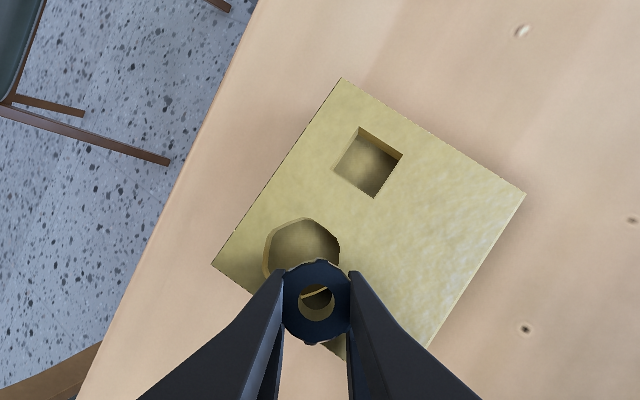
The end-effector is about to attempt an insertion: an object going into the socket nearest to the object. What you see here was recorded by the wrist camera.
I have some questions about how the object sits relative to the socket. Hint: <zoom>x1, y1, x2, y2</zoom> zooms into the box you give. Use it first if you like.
<zoom>170, 170, 400, 400</zoom>
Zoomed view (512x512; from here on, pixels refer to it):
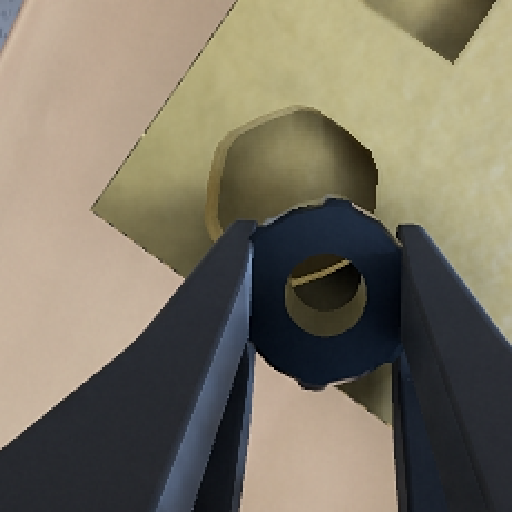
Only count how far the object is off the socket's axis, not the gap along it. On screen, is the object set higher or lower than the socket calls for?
lower
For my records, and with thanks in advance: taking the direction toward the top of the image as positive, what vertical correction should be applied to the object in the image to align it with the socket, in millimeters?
+10 mm
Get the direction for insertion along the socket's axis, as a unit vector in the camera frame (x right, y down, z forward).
[0.06, 0.12, 0.99]
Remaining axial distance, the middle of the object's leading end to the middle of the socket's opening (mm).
Unclear when looking along the axis: roughly 0 to 6 mm. A look from the side would settle it.
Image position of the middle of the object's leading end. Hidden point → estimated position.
(325, 274)
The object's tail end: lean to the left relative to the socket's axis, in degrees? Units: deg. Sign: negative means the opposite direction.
-4
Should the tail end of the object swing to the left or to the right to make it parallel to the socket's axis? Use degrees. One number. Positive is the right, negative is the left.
-4
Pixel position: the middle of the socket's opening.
(291, 195)
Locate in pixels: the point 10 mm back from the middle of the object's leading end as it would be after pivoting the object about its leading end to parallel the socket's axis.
(320, 284)
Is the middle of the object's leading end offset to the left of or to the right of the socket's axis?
Right
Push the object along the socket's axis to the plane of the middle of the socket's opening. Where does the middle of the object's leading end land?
(326, 273)
